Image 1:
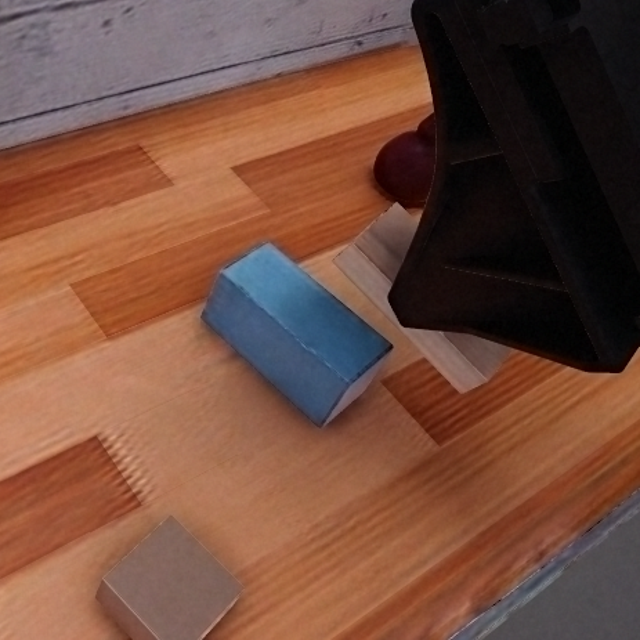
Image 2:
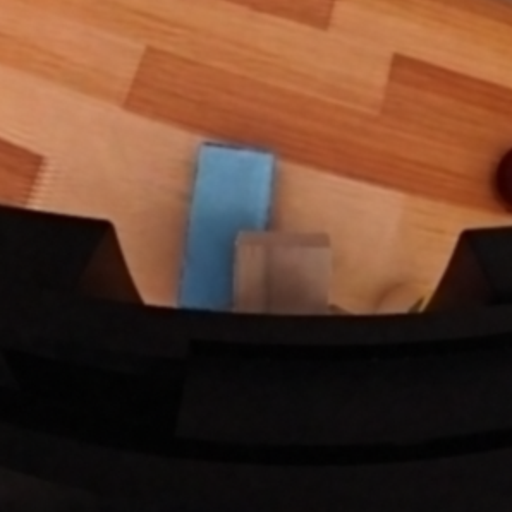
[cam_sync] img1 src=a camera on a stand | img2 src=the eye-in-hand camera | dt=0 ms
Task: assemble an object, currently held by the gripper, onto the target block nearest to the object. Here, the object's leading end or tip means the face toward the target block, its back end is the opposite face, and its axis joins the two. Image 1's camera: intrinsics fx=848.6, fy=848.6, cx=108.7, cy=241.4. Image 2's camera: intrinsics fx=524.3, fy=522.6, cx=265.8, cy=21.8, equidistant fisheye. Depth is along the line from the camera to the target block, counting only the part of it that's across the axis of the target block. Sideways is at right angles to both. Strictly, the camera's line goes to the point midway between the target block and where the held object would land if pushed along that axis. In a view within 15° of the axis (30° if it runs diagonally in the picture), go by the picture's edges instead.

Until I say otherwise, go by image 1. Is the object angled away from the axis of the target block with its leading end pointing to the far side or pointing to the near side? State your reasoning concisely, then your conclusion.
Leading end at [415, 303]
10 mm back along its center line: [433, 292]
If it were straight, that would be at [428, 284]
The difference has a component of 3.4 px to the near side
At about 1.95 px/mm, that's 3.4 / 1.95 = 1.7 mm
Its back end leans asin(1.7 / 10) = 10° that way, so its leading end points to the far side
Answer: Far side
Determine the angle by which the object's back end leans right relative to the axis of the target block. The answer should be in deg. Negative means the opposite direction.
14
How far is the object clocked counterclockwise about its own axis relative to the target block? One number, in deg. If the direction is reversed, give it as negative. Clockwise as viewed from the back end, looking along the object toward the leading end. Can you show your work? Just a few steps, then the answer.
Across its leading end, its midline runs from [353, 240] to [481, 369]
Matched to the target block, that would run from [357, 236] to [476, 374]
So it's rolled about 6° counterclockwise
Answer: 6
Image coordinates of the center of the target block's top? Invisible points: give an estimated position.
[305, 306]
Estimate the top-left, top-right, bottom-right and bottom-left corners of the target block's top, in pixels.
[217, 269], [267, 238], [397, 345], [350, 385]
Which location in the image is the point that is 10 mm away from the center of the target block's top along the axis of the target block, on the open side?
[315, 288]
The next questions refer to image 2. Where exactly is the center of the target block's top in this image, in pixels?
[227, 229]
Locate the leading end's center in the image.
[281, 317]
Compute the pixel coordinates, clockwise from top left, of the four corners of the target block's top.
[198, 139], [278, 150], [257, 318], [175, 308]
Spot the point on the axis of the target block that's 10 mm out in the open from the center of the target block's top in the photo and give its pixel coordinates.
[227, 230]
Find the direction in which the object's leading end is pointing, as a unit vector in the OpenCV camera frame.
[0.05, 0.11, 0.99]
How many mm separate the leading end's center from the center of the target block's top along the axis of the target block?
15.0 mm
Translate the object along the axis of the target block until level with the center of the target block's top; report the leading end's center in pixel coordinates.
[276, 310]
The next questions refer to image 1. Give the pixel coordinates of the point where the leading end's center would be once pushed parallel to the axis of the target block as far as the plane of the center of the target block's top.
[397, 330]
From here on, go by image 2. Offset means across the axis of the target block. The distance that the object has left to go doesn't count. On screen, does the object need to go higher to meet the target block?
Yes
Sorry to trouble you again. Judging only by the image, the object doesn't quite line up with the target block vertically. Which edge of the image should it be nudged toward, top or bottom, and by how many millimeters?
Top, 28.8 mm
